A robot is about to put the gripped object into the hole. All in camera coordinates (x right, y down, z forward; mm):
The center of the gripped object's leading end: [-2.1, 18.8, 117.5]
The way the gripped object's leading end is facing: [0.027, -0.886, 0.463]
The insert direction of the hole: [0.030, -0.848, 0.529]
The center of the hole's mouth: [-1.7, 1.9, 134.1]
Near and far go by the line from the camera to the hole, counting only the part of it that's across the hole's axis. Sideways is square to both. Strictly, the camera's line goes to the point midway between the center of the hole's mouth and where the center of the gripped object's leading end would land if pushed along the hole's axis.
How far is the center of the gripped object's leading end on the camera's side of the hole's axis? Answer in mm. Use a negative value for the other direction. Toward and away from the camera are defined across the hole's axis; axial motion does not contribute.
+5.2
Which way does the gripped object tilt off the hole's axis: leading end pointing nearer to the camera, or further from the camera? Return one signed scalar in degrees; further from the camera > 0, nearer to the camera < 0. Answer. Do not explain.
-4
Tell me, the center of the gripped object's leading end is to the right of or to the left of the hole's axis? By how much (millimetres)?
right, 0.2 mm
